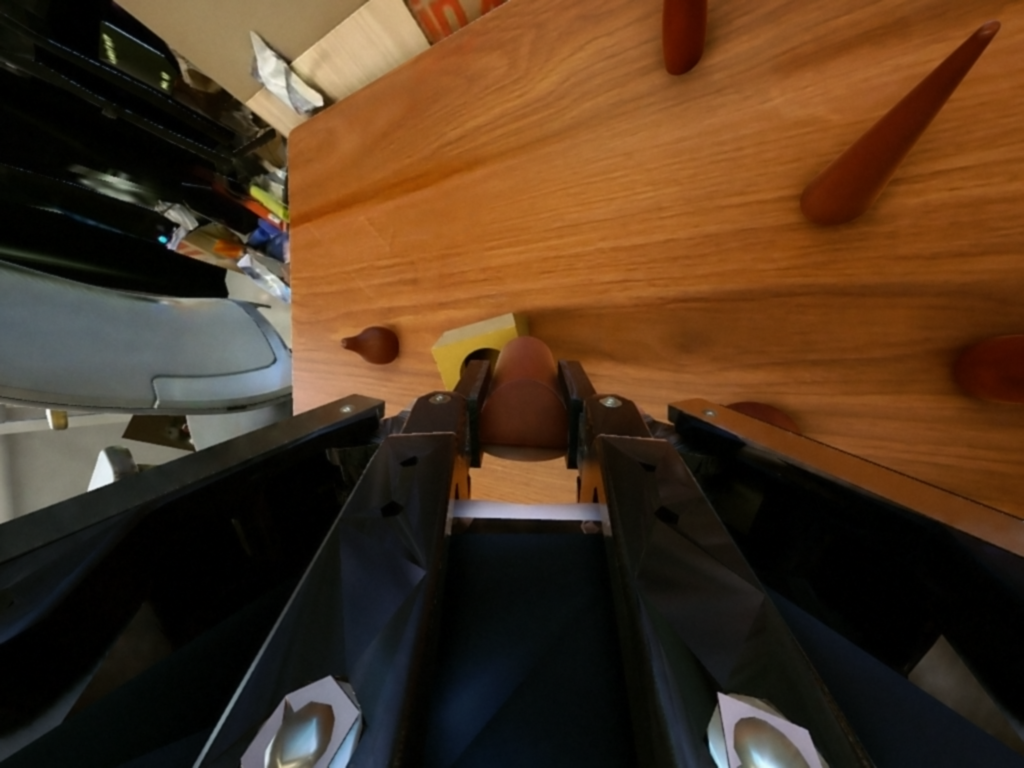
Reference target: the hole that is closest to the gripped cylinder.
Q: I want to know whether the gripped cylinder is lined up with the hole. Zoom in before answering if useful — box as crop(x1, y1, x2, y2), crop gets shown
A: crop(430, 280, 640, 490)
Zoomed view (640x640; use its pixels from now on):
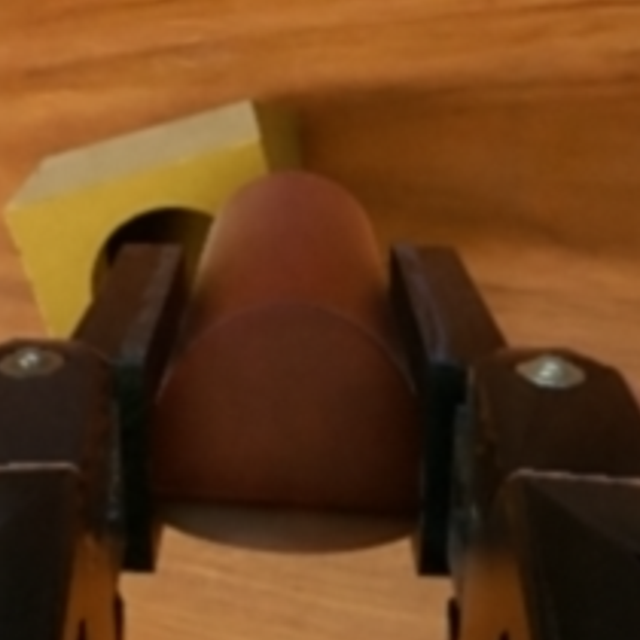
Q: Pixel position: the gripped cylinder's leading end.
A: (291, 253)
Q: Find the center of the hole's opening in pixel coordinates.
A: (175, 289)
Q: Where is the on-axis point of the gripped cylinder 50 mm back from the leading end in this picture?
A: (288, 379)
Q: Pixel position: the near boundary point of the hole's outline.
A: (167, 207)
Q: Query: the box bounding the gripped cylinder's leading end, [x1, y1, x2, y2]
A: [207, 170, 375, 331]
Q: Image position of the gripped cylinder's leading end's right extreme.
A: (375, 249)
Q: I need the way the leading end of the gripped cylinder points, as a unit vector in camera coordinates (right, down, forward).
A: [0.05, -0.35, 0.94]
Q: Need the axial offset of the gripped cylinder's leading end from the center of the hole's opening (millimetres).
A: 2 mm
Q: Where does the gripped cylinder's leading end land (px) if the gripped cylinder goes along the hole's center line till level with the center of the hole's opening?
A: (290, 249)
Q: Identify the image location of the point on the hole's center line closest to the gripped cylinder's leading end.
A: (174, 293)
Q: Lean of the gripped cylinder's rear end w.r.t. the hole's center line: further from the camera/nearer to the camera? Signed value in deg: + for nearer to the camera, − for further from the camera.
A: +1
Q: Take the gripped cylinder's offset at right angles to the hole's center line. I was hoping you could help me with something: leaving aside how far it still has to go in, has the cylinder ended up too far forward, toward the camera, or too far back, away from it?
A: forward
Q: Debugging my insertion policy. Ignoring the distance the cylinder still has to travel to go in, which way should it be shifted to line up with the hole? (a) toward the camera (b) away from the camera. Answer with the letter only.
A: b
